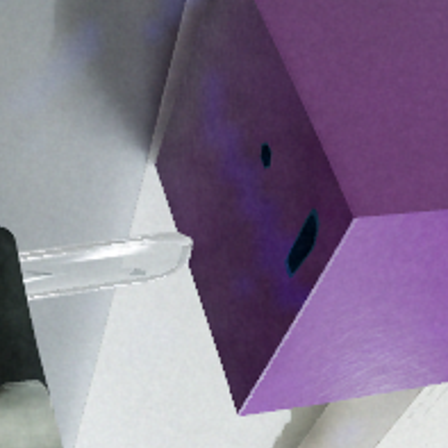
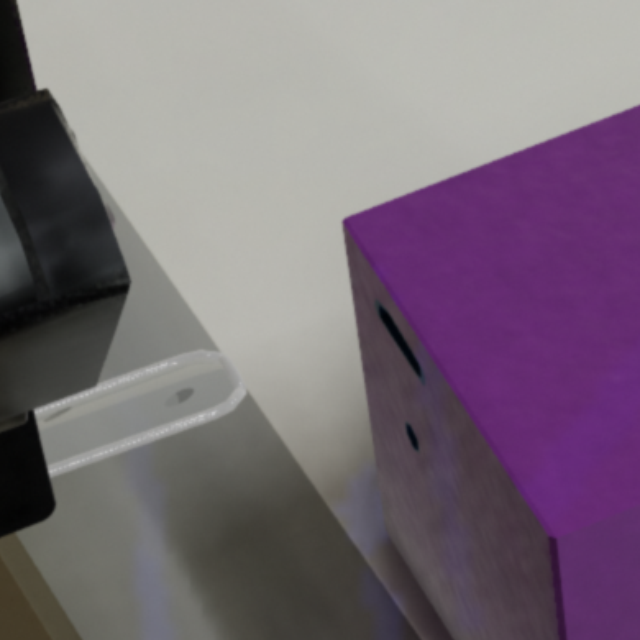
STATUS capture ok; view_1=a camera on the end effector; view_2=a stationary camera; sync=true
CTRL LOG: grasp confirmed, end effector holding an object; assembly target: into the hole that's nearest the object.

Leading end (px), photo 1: (188, 256)
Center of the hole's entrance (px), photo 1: (302, 246)
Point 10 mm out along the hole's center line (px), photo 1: (241, 253)
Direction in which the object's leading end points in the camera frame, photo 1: [0.97, -0.12, 0.22]
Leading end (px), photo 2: (237, 370)
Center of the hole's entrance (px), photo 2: (399, 338)
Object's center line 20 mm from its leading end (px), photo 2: (80, 428)
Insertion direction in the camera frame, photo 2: [0.91, -0.35, 0.24]
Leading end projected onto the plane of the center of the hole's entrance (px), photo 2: (387, 311)
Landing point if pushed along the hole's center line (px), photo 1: (313, 243)
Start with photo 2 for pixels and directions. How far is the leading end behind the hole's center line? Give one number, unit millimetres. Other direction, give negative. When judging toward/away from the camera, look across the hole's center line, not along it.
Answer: 0.9
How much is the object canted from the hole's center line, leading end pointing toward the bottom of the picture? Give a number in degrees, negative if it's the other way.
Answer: 1
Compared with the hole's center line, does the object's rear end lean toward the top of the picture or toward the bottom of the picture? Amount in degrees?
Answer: Up, 1 degree
